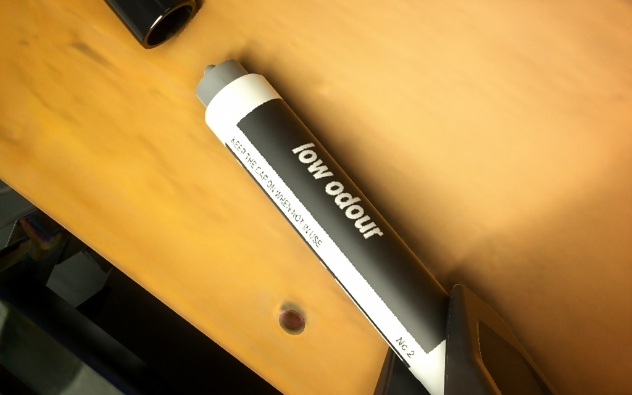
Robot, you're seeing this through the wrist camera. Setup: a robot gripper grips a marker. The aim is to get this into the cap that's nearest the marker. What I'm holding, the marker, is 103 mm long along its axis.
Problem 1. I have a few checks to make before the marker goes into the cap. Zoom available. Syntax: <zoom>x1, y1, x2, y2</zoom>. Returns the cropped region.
<zoom>90, 0, 350, 260</zoom>
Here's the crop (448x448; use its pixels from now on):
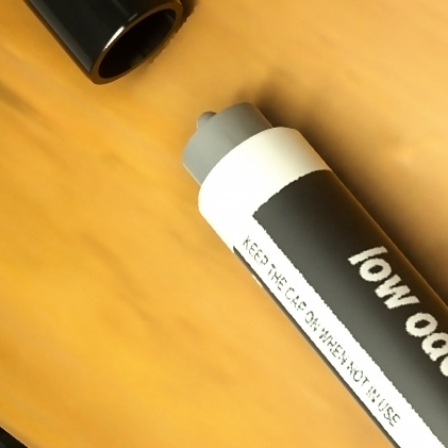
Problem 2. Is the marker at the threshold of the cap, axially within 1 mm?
No
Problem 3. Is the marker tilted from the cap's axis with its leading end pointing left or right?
Right
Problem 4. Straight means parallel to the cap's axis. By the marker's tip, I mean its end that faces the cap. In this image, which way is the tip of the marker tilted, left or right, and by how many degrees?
Right, 1.5 degrees
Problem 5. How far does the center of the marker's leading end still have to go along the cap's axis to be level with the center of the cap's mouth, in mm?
13.3 mm
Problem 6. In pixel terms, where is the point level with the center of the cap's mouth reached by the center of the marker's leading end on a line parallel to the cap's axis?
[141, 45]
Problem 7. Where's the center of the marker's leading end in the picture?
[202, 114]
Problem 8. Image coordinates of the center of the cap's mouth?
[137, 43]
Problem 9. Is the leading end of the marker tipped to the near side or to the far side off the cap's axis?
Far side
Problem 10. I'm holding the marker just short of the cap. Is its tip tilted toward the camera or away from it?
Away from the camera.
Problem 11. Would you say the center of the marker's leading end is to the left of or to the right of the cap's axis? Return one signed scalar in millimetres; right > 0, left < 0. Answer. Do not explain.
+0.2
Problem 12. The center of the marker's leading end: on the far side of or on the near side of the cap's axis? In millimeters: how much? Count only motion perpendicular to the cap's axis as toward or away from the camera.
Far side, 1.7 mm
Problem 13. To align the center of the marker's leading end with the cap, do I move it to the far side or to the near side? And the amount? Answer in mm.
Near side, 1.7 mm
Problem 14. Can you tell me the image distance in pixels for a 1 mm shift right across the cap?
7.0
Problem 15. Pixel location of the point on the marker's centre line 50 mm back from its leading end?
[421, 377]
